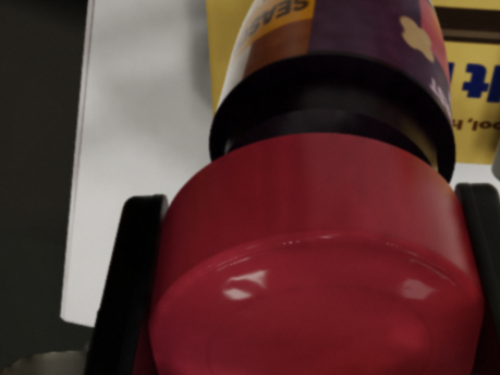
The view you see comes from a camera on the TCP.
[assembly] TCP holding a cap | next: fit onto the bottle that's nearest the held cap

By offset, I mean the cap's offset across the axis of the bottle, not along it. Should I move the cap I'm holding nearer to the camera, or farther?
I should move it farther.
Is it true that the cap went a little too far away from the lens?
No
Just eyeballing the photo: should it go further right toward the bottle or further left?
It should go further right.
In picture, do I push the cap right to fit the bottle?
Yes
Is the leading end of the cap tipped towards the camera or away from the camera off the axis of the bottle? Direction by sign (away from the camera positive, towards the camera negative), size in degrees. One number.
-1
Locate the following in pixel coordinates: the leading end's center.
(314, 247)
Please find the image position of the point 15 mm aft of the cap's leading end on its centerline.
(318, 323)
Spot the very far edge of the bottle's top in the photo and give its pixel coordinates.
(319, 271)
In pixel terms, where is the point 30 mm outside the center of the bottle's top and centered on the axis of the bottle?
(314, 327)
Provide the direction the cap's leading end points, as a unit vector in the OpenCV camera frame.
[-0.06, -0.65, 0.76]
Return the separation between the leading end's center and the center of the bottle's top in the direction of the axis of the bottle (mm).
19.4
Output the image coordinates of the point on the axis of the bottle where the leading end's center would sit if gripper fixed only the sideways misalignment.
(319, 276)
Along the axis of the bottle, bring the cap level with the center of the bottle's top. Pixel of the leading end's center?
(323, 169)
